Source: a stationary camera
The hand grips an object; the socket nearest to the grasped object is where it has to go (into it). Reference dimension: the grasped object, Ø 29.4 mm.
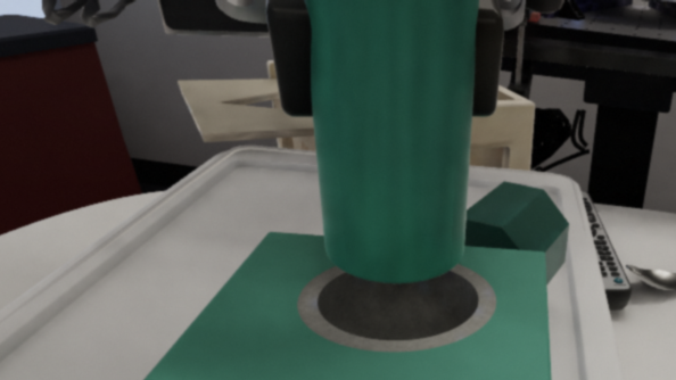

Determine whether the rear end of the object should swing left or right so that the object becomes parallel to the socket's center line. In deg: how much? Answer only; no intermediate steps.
Left, 1 degree
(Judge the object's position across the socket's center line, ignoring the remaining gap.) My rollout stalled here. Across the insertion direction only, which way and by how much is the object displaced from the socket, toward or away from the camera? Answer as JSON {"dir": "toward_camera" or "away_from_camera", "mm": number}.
{"dir": "away_from_camera", "mm": 3}
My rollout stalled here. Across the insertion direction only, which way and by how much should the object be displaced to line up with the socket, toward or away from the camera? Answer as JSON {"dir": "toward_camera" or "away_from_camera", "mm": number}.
{"dir": "toward_camera", "mm": 3}
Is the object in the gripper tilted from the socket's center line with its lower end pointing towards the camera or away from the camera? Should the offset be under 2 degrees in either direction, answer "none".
Away
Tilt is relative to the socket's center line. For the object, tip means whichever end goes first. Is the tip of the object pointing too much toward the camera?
No
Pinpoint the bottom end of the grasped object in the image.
[396, 247]
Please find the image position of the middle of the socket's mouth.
[400, 297]
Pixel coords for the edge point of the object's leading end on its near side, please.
[397, 285]
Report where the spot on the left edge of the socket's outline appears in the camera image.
[317, 299]
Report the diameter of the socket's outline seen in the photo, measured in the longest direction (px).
161 px
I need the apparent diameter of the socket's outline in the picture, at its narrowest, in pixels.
78 px
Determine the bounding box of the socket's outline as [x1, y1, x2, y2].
[317, 262, 478, 340]
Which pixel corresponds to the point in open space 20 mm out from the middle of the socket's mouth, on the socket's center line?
[397, 213]
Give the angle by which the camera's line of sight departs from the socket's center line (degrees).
60 degrees
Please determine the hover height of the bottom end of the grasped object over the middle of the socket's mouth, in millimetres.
11 mm
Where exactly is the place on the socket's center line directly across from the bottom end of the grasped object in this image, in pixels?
[398, 253]
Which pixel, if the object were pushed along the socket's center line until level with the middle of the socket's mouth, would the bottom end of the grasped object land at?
[398, 290]
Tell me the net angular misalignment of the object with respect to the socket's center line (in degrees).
6 degrees
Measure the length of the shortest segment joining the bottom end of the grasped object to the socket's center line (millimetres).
3 mm
